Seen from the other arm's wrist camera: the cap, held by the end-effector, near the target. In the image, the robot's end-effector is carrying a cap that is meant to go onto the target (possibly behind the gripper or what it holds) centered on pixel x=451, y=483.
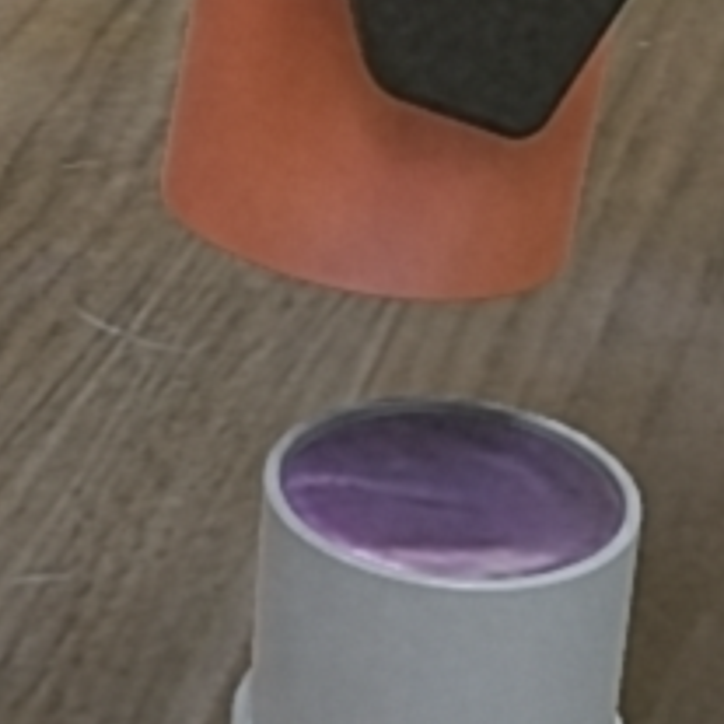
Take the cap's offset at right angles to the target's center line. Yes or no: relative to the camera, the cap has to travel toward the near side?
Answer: Yes
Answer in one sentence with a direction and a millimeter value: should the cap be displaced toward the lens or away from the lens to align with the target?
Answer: It should be displaced 6.9 mm toward the lens.
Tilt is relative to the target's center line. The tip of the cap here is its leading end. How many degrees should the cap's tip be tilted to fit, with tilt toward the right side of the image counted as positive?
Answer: 5.6°
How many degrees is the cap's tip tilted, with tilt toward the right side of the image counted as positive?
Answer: -5.6°
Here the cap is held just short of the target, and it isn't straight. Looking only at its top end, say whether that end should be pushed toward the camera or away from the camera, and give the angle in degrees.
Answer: Toward the camera, 3.1°
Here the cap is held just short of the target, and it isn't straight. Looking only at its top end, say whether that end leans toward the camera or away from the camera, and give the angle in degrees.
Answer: Away from the camera, 3.1°
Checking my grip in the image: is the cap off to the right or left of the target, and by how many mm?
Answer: Left, 7.2 mm
